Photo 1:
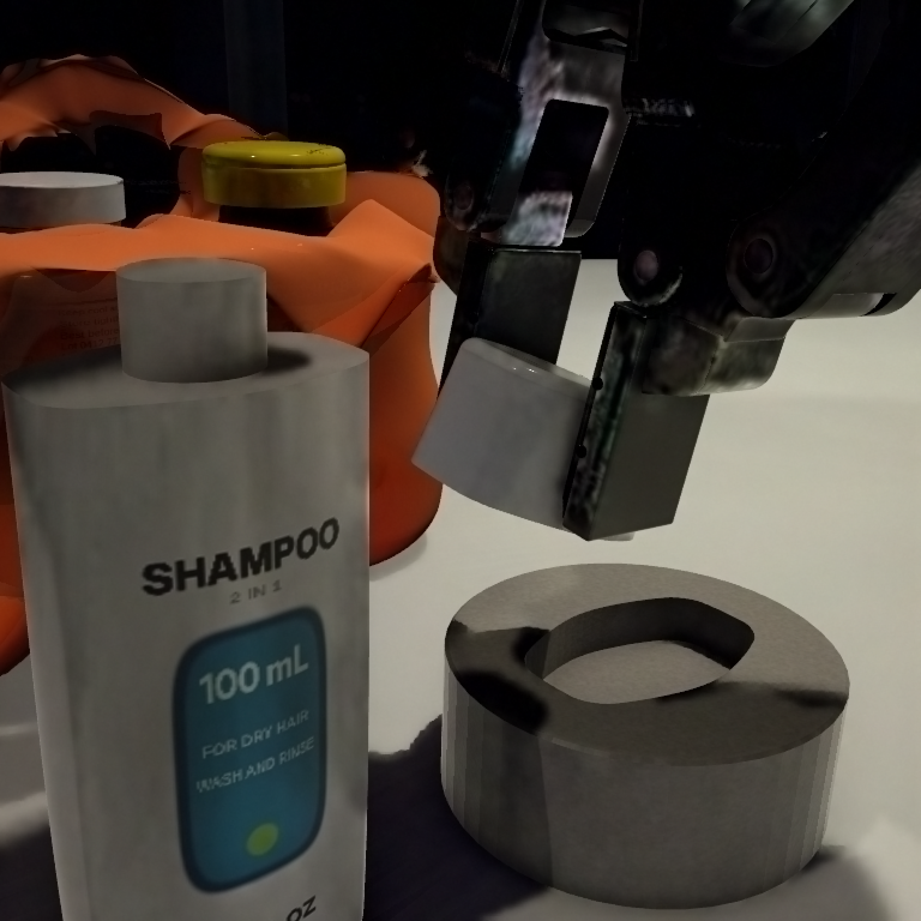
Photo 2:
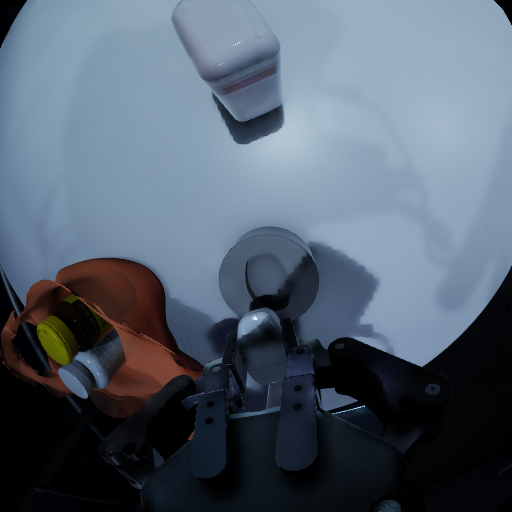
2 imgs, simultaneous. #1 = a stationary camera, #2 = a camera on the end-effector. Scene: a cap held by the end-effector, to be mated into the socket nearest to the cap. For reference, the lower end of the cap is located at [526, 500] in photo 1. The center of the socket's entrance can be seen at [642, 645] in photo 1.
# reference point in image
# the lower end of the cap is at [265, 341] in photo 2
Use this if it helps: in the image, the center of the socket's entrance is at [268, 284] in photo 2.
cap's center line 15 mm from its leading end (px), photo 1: [562, 421]
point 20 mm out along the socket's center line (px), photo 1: [651, 550]
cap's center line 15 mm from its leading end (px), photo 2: [264, 347]
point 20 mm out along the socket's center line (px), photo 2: [266, 296]
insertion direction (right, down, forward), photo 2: [0.11, -0.31, 0.94]
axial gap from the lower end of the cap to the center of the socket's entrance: 34 mm
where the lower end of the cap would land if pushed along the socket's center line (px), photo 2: [269, 315]
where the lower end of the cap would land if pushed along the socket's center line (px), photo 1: [517, 673]
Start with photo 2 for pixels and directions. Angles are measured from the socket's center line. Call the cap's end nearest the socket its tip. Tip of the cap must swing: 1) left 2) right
1
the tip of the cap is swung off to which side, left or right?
right
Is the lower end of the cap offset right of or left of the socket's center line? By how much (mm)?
right, 4 mm
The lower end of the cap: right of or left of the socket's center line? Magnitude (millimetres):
right, 4 mm
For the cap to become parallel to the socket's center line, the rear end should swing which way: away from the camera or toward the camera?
away
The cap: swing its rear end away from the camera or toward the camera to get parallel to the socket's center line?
away
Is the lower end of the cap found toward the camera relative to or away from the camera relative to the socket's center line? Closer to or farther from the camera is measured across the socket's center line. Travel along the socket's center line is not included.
away
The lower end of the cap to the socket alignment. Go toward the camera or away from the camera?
toward
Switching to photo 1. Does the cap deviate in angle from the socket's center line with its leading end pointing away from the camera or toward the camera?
toward
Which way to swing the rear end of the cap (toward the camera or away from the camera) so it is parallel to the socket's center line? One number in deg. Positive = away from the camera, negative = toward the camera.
-13.2
